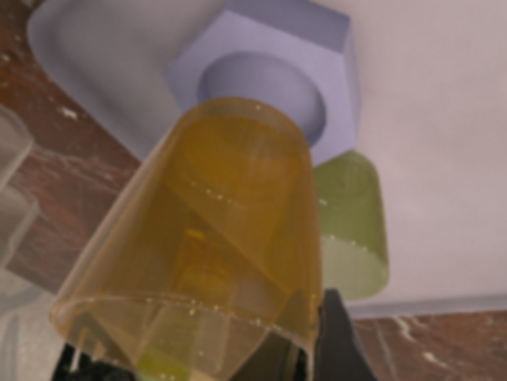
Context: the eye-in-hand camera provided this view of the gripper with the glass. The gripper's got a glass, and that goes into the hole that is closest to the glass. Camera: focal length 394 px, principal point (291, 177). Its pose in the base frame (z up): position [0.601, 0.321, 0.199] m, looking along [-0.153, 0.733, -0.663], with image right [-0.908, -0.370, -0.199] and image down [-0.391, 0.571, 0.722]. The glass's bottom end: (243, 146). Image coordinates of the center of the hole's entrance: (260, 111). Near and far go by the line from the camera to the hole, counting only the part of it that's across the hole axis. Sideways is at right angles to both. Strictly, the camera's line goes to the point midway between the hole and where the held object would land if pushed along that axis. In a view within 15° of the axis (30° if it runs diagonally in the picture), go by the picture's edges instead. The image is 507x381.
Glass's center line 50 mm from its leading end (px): (219, 238)
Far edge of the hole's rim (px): (243, 152)
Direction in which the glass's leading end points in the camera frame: [0.10, -0.75, 0.65]
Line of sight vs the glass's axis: 46°
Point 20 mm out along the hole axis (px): (250, 136)
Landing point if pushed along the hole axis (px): (260, 106)
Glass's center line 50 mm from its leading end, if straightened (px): (206, 235)

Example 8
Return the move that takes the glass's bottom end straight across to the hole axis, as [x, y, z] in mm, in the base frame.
[-1.1, 2.8, 0.0]

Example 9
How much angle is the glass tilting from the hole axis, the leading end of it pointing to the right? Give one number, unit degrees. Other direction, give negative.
-6

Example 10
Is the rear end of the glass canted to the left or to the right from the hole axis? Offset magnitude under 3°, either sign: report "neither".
Right

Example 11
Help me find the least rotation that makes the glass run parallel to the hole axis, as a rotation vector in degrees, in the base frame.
[-1, 6, 0]

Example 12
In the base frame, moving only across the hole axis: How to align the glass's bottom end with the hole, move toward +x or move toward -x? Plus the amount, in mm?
-x, 1 mm

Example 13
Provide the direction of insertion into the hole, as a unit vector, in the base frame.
[0.00, 0.00, -1.00]

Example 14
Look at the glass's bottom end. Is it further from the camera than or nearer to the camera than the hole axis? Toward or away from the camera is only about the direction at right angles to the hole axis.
Nearer

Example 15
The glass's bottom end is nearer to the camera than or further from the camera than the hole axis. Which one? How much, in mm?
Nearer, 3 mm
